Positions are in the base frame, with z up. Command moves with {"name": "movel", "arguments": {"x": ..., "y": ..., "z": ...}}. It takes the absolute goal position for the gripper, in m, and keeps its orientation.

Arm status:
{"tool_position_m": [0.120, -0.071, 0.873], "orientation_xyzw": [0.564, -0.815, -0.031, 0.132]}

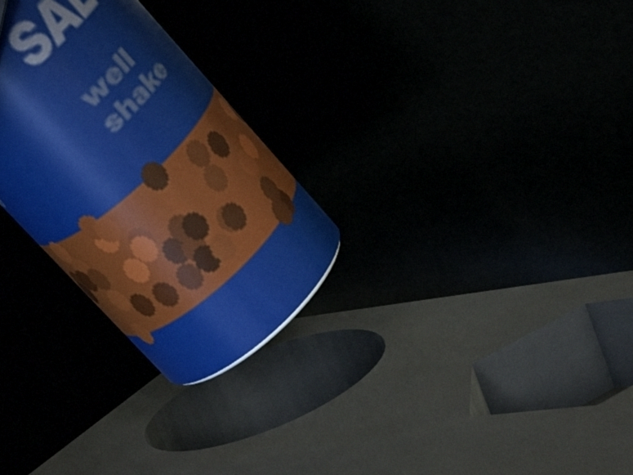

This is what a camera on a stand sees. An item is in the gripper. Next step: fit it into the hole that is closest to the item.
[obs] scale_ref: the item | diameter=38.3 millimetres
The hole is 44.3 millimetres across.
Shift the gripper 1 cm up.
{"name": "movel", "arguments": {"x": 0.120, "y": -0.071, "z": 0.883}}
